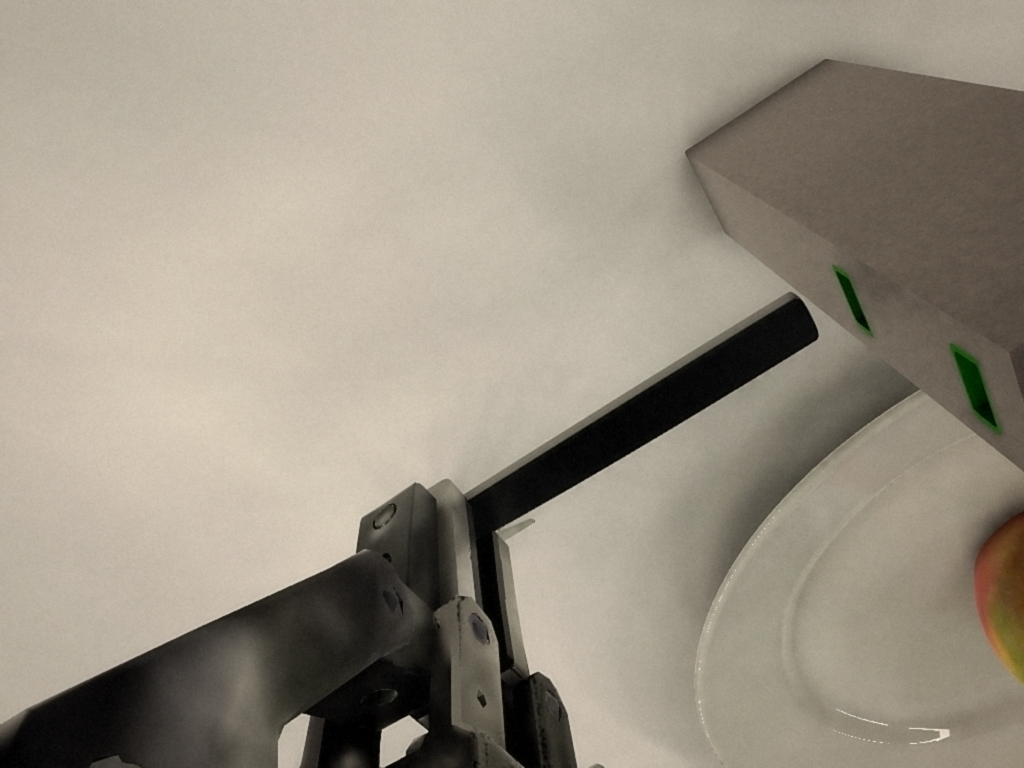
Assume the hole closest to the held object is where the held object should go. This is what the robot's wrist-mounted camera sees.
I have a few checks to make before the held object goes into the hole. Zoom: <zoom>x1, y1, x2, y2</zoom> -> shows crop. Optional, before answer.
<zoom>610, 110, 950, 450</zoom>
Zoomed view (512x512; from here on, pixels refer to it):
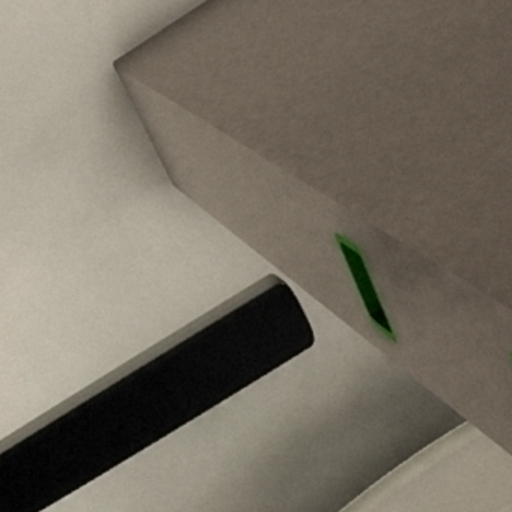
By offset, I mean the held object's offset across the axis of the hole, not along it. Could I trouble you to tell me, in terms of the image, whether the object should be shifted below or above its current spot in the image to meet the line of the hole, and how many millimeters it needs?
Below, 2 mm
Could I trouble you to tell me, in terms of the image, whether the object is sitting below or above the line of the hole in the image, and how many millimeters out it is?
Above, 2 mm
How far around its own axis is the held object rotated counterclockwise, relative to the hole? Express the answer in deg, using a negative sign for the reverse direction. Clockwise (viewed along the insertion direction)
1
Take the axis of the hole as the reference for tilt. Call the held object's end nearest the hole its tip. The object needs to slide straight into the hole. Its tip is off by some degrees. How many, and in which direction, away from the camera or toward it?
2 degrees, toward the camera.
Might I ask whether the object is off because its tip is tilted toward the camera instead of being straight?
Yes
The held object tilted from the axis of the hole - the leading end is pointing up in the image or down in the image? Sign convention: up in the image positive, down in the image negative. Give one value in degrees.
0
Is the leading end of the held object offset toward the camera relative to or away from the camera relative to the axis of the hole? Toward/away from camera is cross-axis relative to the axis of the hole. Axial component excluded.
away
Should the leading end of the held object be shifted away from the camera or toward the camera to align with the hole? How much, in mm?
2 mm toward
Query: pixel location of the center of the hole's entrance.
(365, 287)
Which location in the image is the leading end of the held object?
(298, 305)
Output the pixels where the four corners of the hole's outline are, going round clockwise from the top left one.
(338, 240), (359, 254), (392, 334), (371, 318)
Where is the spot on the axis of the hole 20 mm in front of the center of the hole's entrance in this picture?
(218, 373)
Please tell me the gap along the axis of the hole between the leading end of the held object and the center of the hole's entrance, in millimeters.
7
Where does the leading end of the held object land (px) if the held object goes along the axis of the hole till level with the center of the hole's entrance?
(352, 274)
